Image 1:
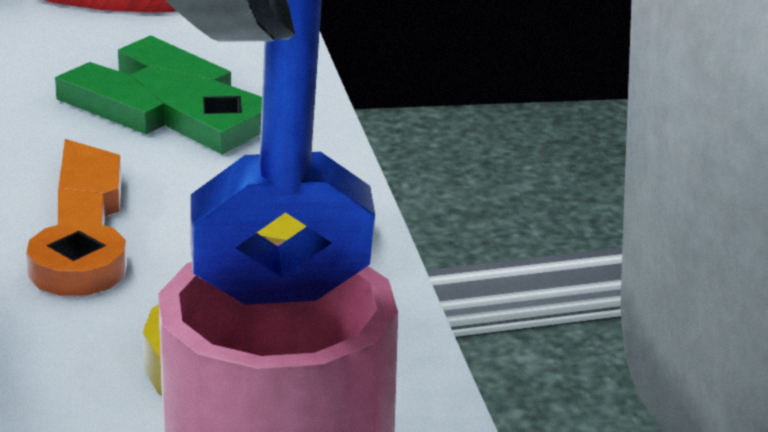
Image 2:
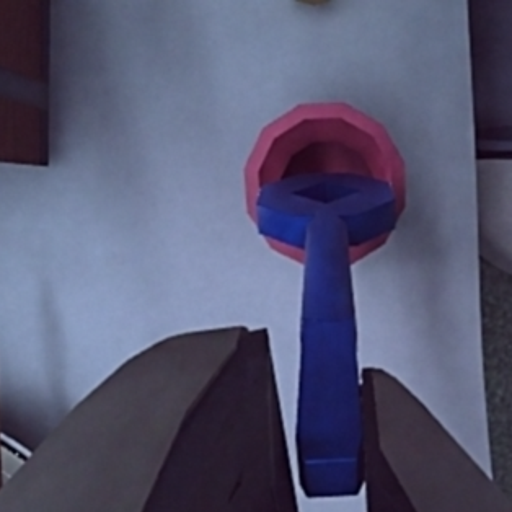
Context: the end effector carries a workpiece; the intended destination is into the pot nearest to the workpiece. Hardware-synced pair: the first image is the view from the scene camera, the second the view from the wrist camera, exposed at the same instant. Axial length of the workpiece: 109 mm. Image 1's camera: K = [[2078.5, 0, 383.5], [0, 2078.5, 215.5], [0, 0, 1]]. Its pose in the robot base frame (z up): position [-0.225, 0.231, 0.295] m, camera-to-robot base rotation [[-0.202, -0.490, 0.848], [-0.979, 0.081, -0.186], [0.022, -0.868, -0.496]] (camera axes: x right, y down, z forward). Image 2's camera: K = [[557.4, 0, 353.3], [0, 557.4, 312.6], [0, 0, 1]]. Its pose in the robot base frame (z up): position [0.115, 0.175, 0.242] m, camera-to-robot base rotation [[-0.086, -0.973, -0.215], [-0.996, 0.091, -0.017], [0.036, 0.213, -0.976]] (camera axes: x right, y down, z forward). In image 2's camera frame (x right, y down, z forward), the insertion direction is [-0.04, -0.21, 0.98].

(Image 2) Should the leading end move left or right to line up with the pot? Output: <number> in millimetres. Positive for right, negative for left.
-0.1

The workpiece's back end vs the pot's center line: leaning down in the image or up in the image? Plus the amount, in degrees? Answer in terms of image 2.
down, 18 degrees

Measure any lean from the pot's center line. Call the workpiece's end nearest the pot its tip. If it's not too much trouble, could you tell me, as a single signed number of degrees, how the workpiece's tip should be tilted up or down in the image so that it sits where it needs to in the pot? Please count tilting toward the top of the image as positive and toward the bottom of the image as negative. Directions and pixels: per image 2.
-18°

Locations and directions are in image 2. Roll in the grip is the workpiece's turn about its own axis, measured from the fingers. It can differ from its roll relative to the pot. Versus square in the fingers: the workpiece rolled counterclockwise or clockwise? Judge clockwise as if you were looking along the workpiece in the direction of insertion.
clockwise

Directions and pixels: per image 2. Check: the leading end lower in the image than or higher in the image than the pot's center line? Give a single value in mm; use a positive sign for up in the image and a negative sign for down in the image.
+0.1

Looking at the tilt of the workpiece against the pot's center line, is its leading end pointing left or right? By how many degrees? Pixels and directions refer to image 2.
left, 1 degree

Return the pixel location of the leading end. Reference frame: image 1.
(278, 288)

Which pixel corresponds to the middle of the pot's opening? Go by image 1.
(278, 301)

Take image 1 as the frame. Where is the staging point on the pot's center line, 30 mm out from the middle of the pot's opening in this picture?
(277, 167)

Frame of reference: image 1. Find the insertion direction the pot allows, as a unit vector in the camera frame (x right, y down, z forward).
[-0.02, 0.87, 0.50]

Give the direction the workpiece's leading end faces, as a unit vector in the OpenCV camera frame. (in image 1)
[-0.07, 0.68, 0.73]

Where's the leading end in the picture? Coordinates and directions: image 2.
(326, 186)

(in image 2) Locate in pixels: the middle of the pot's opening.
(325, 187)

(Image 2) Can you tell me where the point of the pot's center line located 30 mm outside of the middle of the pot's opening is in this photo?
(324, 186)

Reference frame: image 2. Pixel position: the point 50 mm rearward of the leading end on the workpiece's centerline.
(327, 261)

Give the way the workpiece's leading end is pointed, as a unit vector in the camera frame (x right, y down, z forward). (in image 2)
[-0.05, -0.50, 0.86]

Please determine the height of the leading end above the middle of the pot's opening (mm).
3.1 mm

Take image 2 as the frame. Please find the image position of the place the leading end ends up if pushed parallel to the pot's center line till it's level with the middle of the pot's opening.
(326, 187)

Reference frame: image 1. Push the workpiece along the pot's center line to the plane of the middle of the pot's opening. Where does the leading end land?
(278, 301)
